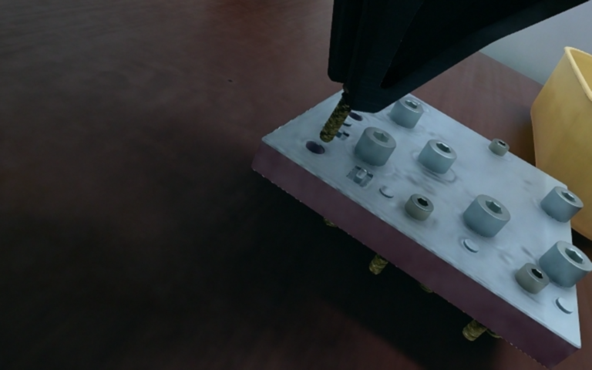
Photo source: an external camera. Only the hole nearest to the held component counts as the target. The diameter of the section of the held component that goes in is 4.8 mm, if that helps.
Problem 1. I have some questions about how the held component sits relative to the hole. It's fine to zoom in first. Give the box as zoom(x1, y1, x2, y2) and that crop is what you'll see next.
zoom(270, 80, 370, 180)
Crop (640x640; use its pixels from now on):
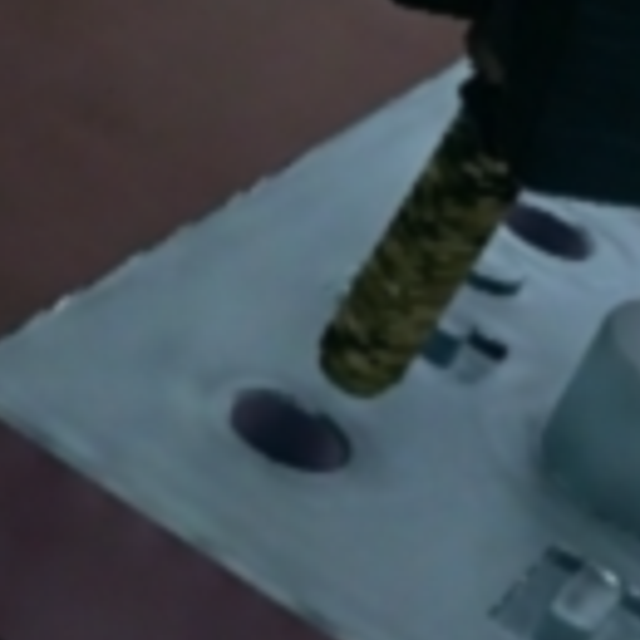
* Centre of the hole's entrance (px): (288, 430)
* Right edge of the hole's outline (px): (344, 457)
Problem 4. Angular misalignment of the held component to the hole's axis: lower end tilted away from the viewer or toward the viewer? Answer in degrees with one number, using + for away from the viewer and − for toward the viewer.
+4
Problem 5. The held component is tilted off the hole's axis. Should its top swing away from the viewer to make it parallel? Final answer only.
Yes
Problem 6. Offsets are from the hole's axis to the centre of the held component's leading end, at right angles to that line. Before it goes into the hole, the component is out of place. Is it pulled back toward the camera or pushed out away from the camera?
Pushed out
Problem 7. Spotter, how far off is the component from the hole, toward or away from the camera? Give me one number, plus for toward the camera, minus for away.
-2.3 mm
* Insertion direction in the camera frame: [-0.36, 0.74, 0.57]
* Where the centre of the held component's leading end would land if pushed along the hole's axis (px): (324, 425)
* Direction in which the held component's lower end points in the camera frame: [-0.41, 0.66, 0.63]
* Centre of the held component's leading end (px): (348, 376)
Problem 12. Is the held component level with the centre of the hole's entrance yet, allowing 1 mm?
No
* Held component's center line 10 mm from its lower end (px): (437, 234)
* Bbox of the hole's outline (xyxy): [231, 392, 345, 469]
